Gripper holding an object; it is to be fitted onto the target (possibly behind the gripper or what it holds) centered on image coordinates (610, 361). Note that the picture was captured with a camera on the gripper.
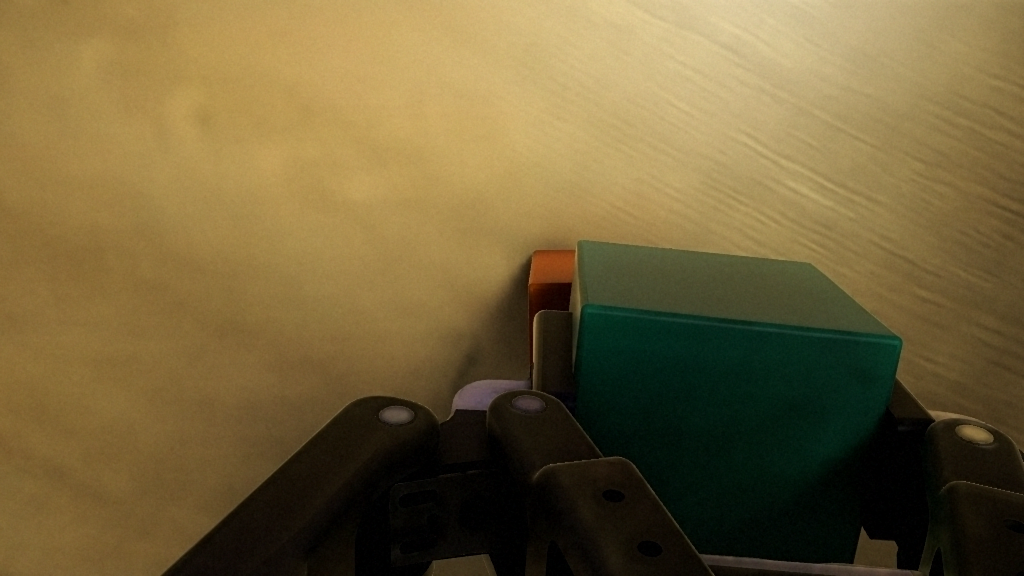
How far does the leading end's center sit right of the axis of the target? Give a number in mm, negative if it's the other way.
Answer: 14.6

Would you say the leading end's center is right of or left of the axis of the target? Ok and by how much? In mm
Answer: 14.6 mm right

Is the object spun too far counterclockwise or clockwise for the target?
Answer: Clockwise

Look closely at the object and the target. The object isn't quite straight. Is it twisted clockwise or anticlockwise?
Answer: clockwise

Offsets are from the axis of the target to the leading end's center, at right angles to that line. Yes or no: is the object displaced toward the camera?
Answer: Yes

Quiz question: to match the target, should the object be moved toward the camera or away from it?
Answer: Away from it

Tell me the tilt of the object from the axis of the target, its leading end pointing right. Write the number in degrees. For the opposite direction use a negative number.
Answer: 0

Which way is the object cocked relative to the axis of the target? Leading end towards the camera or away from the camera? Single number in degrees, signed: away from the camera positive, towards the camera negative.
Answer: -1

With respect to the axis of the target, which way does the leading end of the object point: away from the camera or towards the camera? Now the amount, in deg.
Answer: 1° towards

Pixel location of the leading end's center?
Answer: (677, 362)

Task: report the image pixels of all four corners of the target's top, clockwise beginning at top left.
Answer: (526, 282), (696, 280), (692, 438), (530, 437)

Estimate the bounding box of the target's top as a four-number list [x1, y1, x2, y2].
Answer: [526, 280, 696, 438]

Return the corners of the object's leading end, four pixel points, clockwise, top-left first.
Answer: (576, 238), (813, 261), (772, 478), (552, 454)

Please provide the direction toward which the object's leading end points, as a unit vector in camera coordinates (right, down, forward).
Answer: [0.05, -0.26, 0.97]

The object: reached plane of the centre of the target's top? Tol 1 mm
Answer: No

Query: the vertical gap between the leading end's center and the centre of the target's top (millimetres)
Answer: 14.4

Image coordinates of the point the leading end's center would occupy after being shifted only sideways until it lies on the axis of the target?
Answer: (614, 382)

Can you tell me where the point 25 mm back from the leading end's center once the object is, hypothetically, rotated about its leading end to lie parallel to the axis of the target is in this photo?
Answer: (694, 405)

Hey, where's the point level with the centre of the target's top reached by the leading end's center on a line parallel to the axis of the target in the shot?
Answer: (670, 342)
